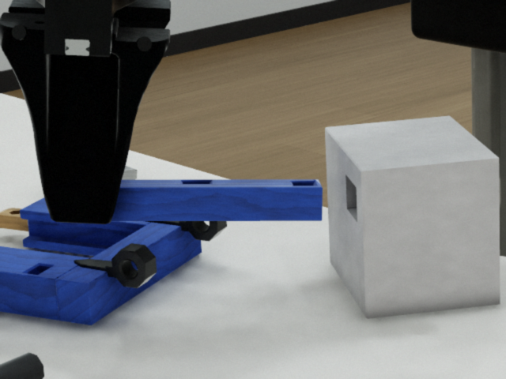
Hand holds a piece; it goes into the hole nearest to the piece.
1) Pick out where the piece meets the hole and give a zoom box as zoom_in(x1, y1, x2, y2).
zoom_in(180, 80, 420, 320)
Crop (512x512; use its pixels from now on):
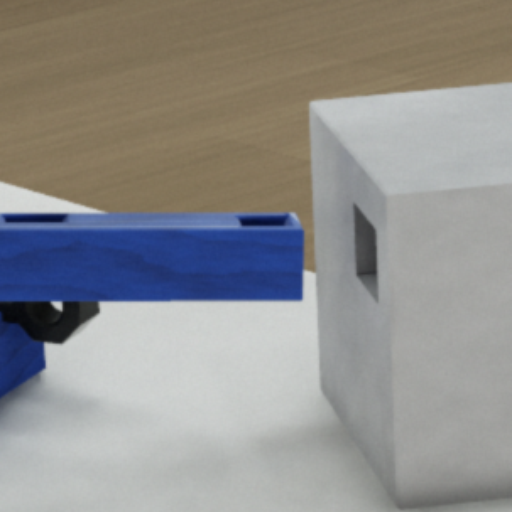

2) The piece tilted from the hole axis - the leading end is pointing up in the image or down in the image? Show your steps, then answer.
Leading end at [299, 256]
30 mm back along its center line: [119, 256]
If it were straight, that would be at [121, 274]
The difference has a component of 17.6 px up in the image
At about 6.03 px/mm, that's 17.6 / 6.03 = 2.9 mm
Its rear end leans asin(2.9 / 30) = 6° that way, so its leading end points down in the image
Final answer: down

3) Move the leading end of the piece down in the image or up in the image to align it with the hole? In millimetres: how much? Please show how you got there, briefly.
Leading end at [299, 256], hole at [365, 252]
Gap along the axis ≈ 11.2 mm
Pushed straight in, it lands at [365, 249]
Its miss has a component of 2.9 px up in the image
Scale that way ≈ 5.99 px/mm
Offset = 2.9 / 5.99 = 0.5 mm
Final answer: down, 0.5 mm

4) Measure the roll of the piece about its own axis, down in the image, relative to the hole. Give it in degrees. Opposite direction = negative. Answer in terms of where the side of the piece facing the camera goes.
-6

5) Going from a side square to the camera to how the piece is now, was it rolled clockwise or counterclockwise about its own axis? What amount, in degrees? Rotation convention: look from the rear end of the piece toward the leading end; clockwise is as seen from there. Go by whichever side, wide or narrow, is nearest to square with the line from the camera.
clockwise, 11 deg

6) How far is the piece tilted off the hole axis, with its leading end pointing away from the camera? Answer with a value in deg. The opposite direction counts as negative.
-6

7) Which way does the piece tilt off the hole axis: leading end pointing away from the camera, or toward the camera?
toward

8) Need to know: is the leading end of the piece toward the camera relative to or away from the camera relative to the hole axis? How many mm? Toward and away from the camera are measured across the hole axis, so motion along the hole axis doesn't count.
away, 0.2 mm

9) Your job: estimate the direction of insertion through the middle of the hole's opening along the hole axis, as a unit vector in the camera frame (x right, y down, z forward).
[0.99, -0.10, 0.14]

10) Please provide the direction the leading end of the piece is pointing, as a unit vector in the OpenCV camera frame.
[1.00, 0.00, 0.04]
